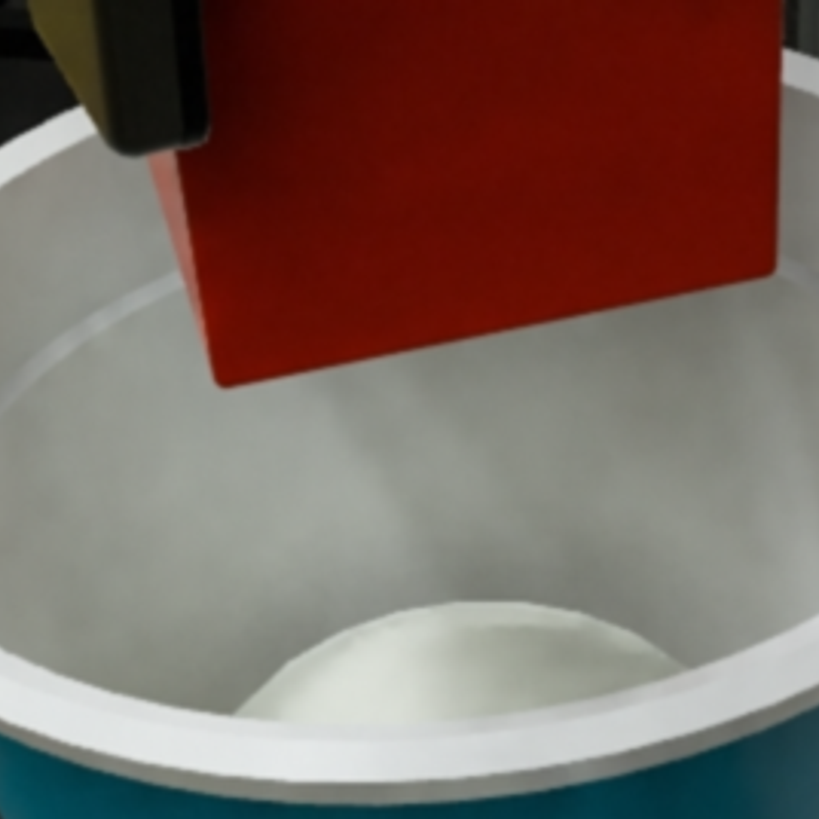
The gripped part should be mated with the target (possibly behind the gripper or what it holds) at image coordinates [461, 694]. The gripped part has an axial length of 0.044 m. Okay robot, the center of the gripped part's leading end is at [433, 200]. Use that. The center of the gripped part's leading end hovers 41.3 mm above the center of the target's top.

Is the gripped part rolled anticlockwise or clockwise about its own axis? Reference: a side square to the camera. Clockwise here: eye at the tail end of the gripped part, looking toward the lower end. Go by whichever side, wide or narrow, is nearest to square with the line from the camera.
Anticlockwise
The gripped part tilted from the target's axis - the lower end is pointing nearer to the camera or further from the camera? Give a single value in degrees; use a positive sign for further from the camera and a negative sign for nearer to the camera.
-0.4
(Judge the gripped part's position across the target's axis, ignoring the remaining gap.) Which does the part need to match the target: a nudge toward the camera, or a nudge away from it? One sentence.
It needs a nudge toward the camera.
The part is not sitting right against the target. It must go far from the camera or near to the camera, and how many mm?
Near to the camera, by 15.5 mm.
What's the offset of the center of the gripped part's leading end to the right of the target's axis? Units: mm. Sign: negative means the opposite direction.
1.8
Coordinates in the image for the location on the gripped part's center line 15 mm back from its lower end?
[418, 33]
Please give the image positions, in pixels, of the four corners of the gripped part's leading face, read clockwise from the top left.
[138, 133], [607, 41], [781, 279], [217, 396]
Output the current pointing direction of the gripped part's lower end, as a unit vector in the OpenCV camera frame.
[0.11, 0.78, 0.62]
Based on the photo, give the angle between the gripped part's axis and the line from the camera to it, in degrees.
60.4°
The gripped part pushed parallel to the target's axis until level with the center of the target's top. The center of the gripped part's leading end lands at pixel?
[470, 581]
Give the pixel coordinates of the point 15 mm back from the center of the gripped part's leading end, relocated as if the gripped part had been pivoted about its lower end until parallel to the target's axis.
[416, 33]
